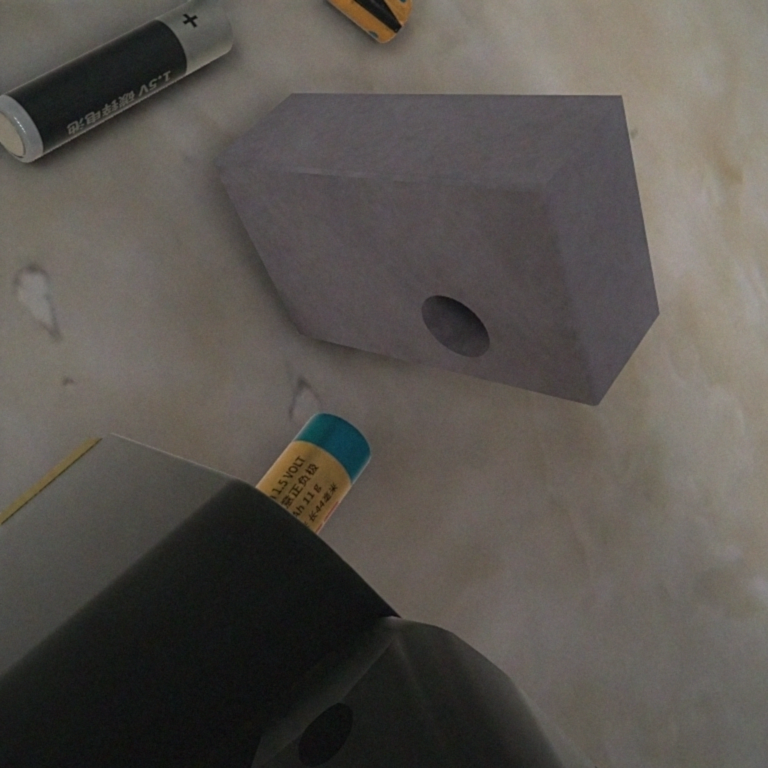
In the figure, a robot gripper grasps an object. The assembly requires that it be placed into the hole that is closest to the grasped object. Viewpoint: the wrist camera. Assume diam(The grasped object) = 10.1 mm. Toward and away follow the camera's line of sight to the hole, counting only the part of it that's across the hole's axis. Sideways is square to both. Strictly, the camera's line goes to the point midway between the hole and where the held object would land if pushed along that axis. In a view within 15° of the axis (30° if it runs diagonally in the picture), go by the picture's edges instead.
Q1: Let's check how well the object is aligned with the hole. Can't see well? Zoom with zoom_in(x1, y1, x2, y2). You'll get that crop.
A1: zoom_in(200, 250, 520, 570)
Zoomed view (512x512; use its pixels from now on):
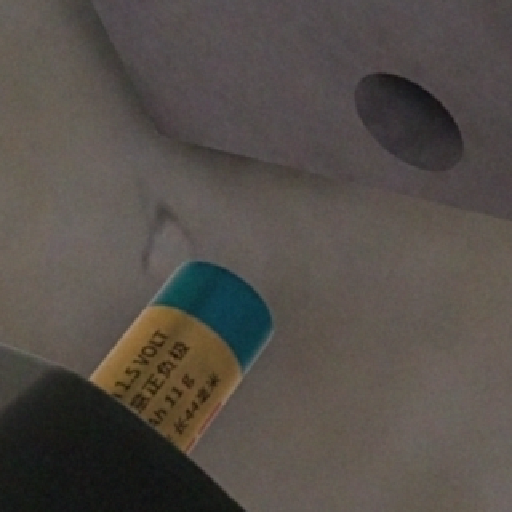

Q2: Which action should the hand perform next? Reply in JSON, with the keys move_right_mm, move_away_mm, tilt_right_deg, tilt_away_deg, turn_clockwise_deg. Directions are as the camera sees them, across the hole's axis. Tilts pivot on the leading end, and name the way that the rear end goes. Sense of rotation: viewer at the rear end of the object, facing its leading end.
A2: {"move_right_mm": 2.3, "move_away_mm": -1.1, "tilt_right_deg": -3, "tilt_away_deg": 5, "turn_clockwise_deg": 0}
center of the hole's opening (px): (408, 123)
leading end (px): (229, 296)
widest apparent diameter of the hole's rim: 129 px
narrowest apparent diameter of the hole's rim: 72 px
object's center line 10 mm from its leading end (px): (165, 380)
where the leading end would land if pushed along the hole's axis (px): (385, 112)
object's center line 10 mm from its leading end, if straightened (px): (158, 380)
